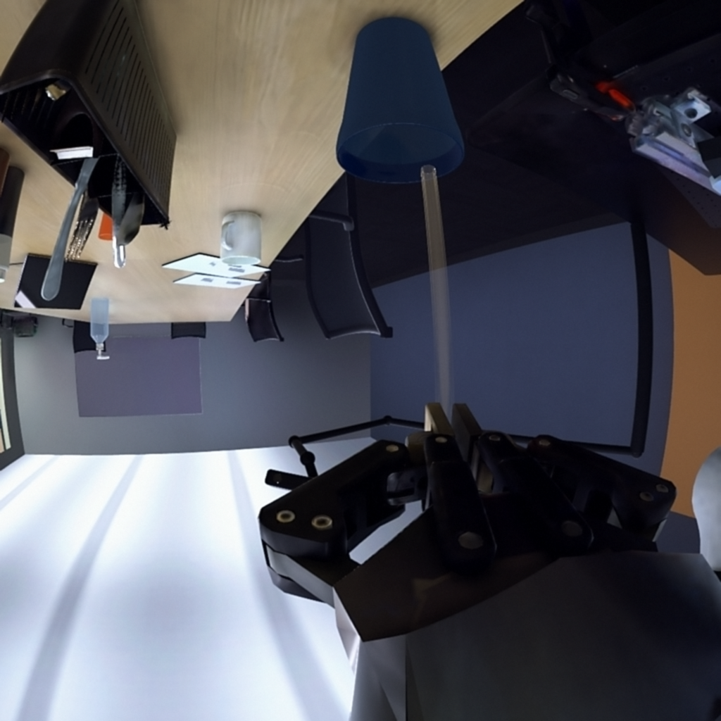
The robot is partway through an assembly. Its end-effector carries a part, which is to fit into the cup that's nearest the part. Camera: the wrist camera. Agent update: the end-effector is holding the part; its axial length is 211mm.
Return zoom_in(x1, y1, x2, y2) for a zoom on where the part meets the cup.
zoom_in(300, 40, 650, 390)
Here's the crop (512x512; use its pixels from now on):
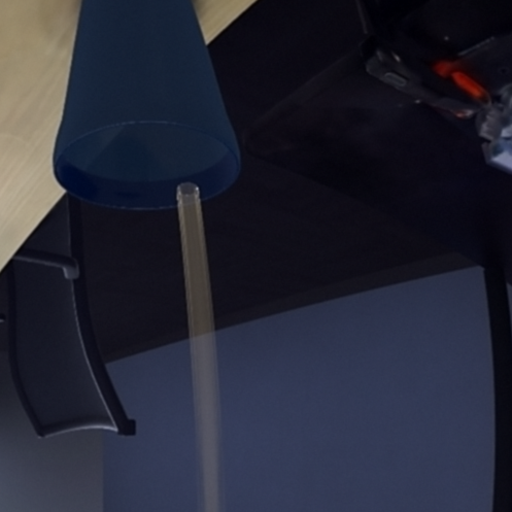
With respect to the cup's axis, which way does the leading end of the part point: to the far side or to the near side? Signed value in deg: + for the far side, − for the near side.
17
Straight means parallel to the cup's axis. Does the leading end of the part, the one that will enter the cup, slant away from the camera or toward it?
away
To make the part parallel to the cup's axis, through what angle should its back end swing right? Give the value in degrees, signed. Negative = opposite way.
-2
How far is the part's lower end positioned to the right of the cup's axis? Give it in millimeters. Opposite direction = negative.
18
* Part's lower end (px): (187, 189)
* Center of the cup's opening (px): (146, 172)
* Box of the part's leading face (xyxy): [176, 182, 197, 196]
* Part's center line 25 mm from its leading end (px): (192, 231)
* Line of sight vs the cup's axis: 61°
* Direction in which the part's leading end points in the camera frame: [0.02, -0.97, 0.23]
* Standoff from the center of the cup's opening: 11 mm
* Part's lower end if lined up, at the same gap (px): (147, 192)
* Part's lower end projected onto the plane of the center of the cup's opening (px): (185, 169)
